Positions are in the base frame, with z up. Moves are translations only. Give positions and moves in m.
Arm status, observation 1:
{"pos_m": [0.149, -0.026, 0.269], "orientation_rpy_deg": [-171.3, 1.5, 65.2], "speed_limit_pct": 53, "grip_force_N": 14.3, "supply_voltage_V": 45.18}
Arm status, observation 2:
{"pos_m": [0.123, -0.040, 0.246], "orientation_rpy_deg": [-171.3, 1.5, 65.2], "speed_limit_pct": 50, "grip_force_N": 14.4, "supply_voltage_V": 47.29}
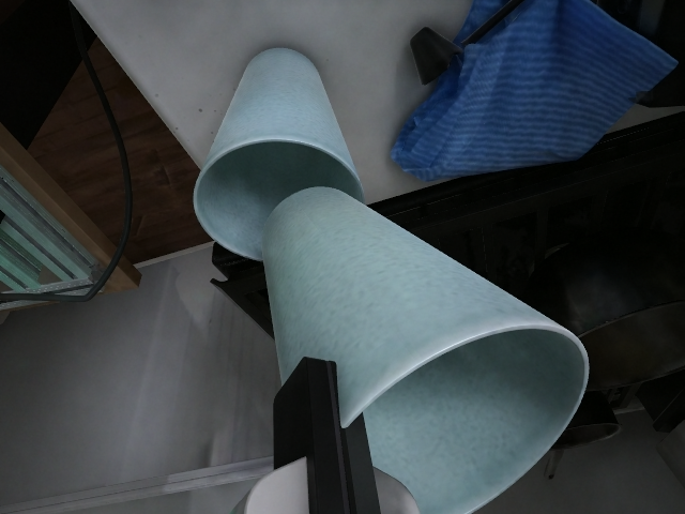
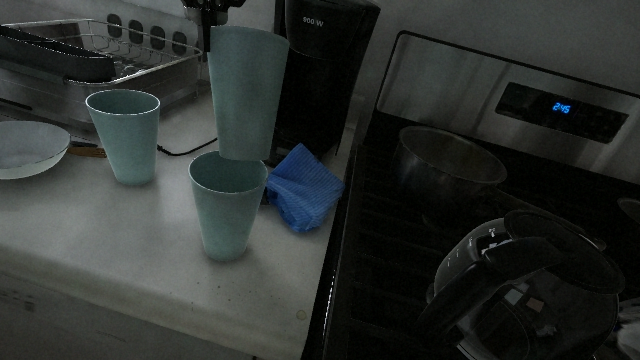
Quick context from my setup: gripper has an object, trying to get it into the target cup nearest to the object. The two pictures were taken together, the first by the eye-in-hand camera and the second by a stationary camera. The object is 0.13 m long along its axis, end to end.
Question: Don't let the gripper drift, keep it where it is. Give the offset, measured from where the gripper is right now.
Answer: [0.000, 0.000, 0.000]

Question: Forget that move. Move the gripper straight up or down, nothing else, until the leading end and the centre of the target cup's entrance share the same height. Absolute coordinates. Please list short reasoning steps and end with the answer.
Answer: Now at [0.123, -0.040, 0.246]
Move by [0.000, 0.000, -0.013]
x: 0.123 + 0.000 = 0.123
y: -0.040 + 0.000 = -0.040
z: 0.246 - 0.013 = 0.233
Answer: [0.123, -0.040, 0.233]

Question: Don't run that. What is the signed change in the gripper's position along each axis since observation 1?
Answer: [-0.026, -0.014, -0.023]
